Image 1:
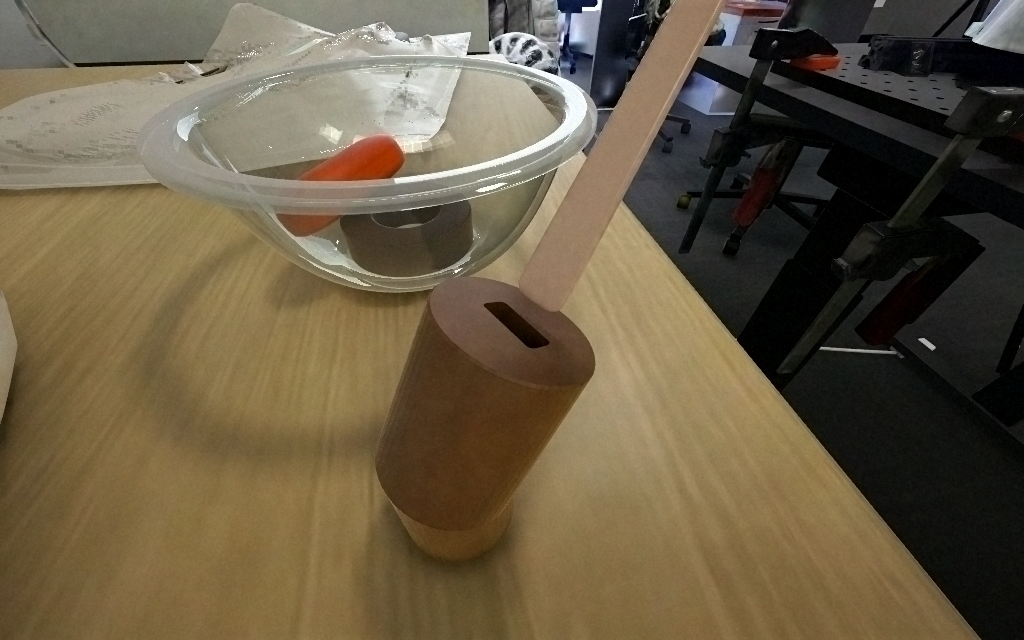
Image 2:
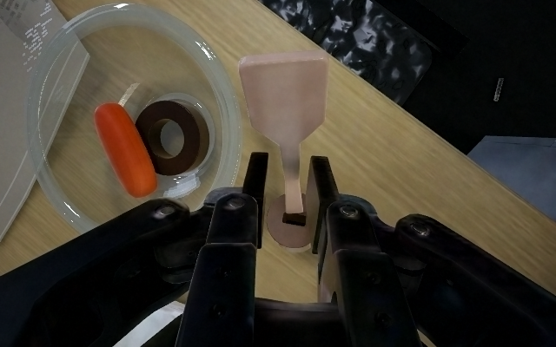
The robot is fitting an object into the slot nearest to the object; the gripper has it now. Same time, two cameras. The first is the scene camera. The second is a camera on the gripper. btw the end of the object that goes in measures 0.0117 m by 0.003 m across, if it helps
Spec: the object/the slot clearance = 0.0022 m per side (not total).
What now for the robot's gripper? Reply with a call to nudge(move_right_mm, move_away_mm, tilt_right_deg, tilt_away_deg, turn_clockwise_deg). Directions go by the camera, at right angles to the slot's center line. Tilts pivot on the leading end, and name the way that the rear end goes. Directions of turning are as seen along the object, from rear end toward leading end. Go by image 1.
nudge(-1.9, -4.1, -2, -3, 14)
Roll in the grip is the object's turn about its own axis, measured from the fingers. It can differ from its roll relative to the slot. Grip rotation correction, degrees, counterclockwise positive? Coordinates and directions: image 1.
-6°
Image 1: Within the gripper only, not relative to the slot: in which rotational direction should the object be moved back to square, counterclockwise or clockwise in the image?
Clockwise
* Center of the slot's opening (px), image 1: [516, 323]
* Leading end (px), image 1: [536, 302]
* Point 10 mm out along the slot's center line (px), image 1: [535, 284]
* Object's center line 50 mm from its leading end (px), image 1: [672, 52]
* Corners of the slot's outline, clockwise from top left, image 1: [481, 303], [503, 301], [552, 344], [530, 349]
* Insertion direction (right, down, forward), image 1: [-0.39, 0.80, 0.46]
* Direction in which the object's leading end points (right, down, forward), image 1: [-0.42, 0.81, 0.41]
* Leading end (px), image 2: [294, 211]
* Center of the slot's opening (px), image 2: [294, 219]
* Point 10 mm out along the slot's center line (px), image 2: [293, 216]
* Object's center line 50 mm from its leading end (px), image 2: [292, 187]
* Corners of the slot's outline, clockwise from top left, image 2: [283, 212], [306, 216], [305, 226], [281, 222]
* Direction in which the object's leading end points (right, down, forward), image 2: [0.07, 0.36, 0.93]
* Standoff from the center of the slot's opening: 5 mm
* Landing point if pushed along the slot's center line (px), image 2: [294, 212]
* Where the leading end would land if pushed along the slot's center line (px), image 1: [527, 319]
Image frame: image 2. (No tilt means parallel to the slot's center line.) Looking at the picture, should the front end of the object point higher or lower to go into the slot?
higher
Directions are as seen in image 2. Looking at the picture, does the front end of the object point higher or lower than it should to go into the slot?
lower
